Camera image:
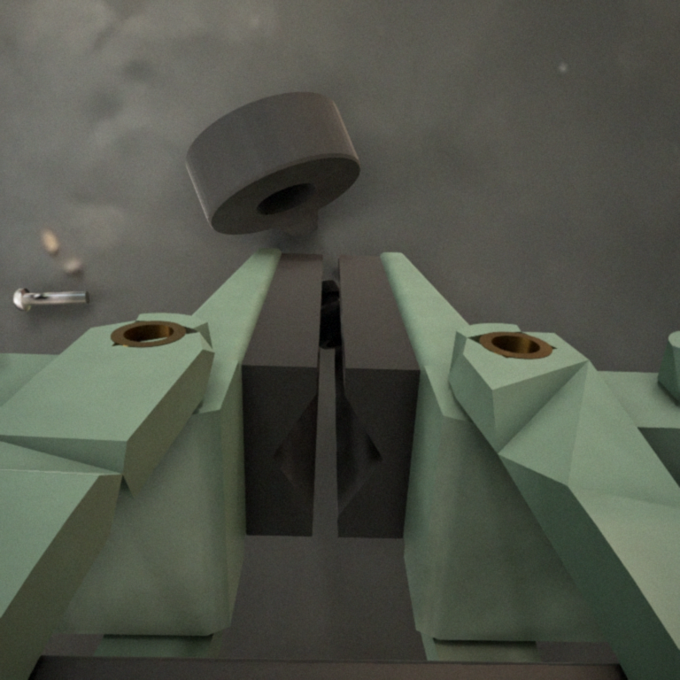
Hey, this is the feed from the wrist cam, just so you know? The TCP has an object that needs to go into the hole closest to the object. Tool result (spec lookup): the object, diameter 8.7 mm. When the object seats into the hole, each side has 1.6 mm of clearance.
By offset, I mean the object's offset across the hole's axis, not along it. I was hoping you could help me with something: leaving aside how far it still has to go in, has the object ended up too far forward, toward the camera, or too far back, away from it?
back
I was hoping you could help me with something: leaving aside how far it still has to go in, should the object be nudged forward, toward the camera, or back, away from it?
forward
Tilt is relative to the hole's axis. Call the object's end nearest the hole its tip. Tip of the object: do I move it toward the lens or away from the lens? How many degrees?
Toward the lens, 13°
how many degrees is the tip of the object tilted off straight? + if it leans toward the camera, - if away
-13°
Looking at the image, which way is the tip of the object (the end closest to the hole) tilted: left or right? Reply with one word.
right
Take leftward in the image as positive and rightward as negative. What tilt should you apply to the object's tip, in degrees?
3°
